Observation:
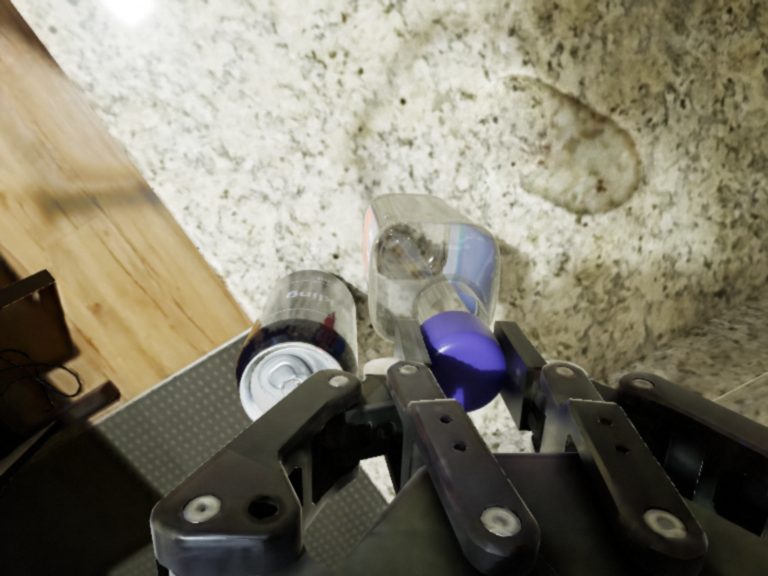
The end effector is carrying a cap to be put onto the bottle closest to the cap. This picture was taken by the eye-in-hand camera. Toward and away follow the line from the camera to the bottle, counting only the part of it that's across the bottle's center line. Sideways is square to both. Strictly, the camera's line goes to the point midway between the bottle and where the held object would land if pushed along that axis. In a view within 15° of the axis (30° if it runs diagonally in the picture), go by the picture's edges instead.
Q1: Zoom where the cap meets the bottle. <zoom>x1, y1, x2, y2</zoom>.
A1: <zoom>400, 270, 540, 410</zoom>
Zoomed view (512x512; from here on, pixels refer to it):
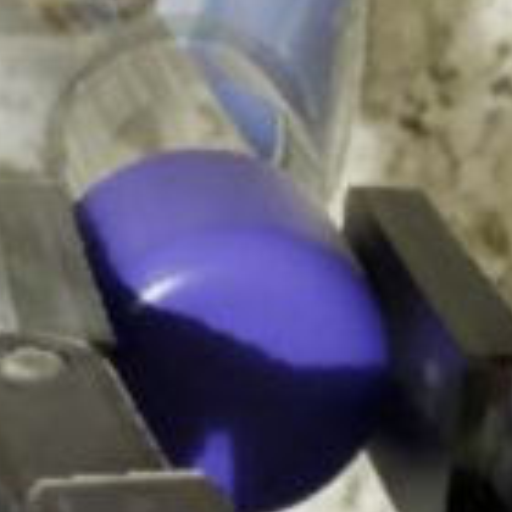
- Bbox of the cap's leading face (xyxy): [33, 146, 345, 425]
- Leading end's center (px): [190, 290]
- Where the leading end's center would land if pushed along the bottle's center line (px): [167, 243]
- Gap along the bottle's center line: 11.6 mm
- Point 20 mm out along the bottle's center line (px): [251, 278]
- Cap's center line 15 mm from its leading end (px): [222, 370]
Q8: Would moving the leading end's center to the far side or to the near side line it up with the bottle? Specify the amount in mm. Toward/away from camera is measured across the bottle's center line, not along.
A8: 2.7 mm to the near side
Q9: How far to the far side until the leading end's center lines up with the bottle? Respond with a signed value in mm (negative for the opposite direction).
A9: -2.7
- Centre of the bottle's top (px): [205, 197]
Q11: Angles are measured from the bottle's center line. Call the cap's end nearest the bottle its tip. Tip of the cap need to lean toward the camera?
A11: No
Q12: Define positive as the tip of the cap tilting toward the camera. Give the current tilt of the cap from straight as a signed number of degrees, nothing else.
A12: 2.9
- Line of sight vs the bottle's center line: 25.4 degrees
